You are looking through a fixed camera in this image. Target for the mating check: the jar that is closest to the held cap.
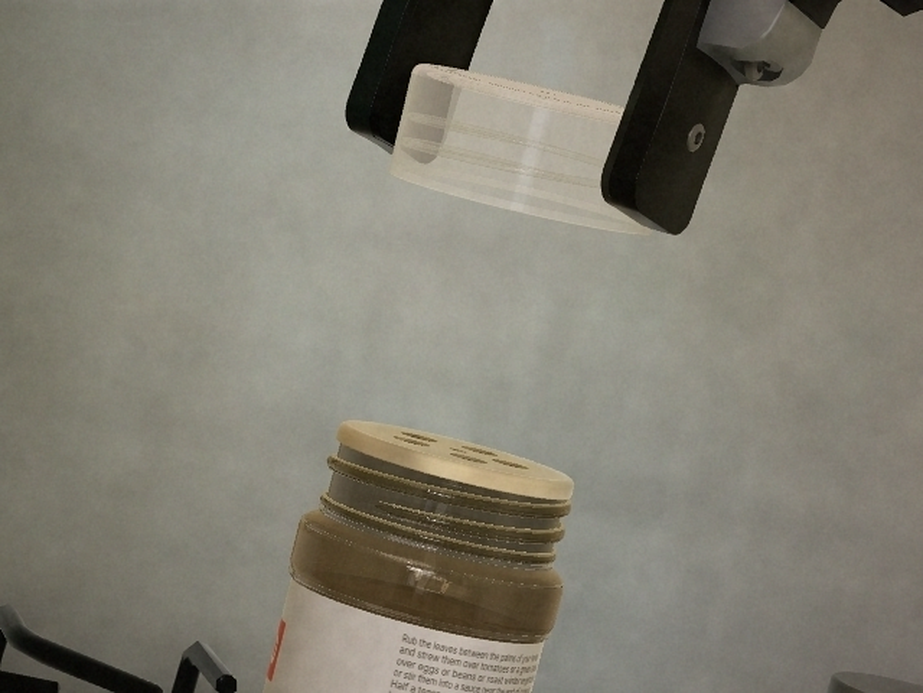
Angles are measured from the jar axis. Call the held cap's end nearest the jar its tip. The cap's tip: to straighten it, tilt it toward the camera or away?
Toward, by 2°.
